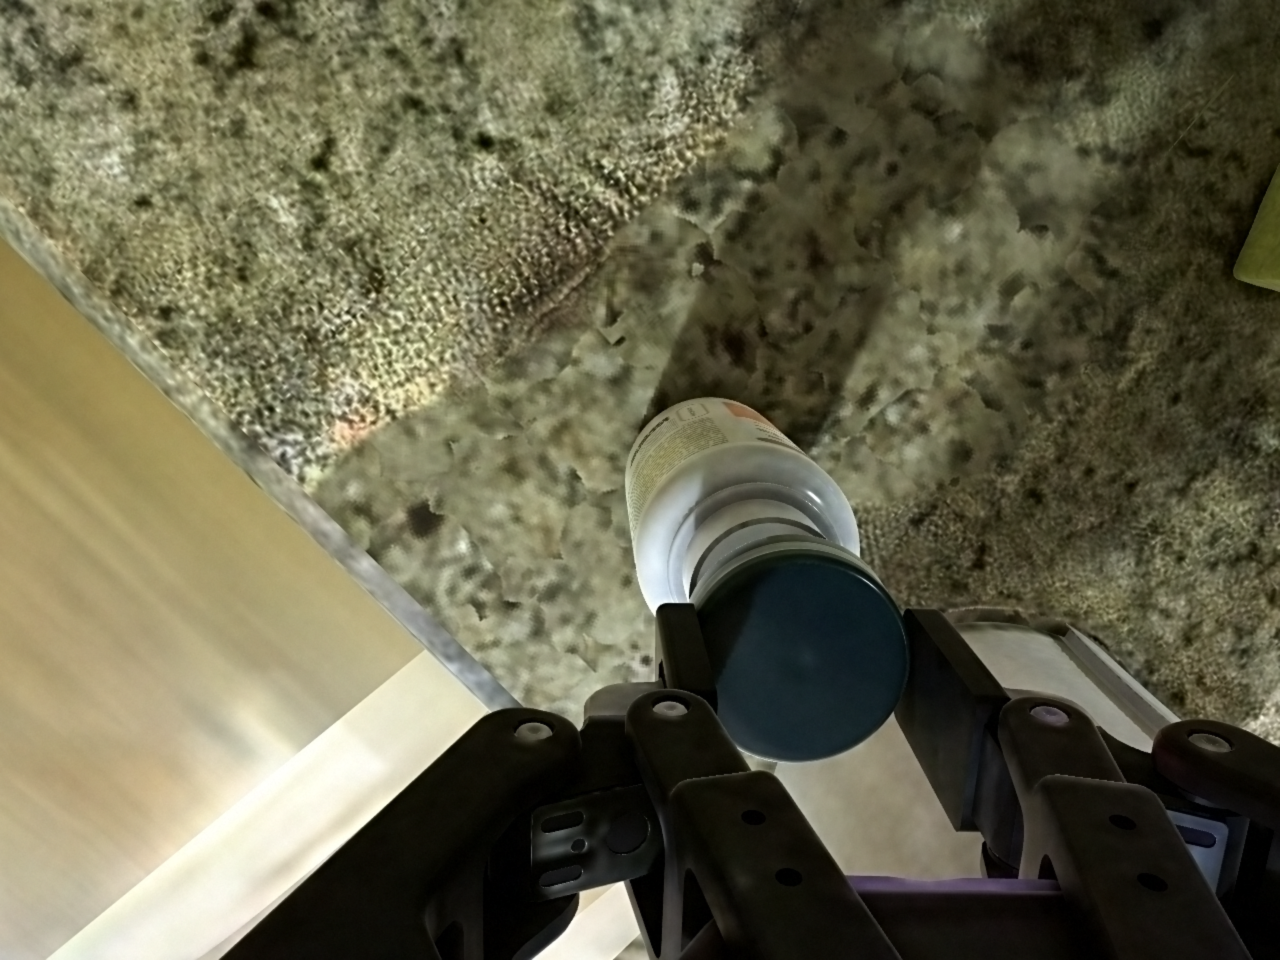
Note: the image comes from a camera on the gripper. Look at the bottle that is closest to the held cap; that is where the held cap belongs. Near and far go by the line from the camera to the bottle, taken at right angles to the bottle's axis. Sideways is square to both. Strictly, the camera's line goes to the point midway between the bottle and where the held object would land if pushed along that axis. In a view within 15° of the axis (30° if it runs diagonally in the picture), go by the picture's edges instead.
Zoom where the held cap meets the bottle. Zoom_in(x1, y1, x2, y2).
zoom_in(540, 400, 930, 790)
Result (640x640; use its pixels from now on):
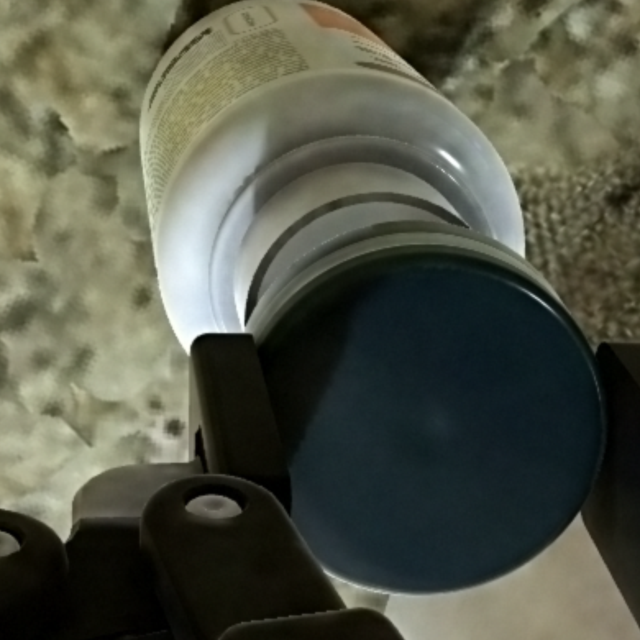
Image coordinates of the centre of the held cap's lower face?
(406, 384)
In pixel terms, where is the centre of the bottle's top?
(374, 318)
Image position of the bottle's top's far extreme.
(430, 425)
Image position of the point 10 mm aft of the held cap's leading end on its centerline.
(419, 421)
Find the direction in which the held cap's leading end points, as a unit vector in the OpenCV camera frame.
[0.01, -0.23, 0.97]
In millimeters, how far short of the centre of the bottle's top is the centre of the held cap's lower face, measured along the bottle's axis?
8.9 mm
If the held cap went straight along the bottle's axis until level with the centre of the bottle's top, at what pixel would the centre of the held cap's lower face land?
(391, 356)
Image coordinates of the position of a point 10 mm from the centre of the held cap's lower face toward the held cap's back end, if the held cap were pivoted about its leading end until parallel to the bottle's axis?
(424, 420)
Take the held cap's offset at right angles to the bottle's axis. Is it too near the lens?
No
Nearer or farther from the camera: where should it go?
nearer
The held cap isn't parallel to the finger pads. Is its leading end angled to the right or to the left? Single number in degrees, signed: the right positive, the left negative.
2
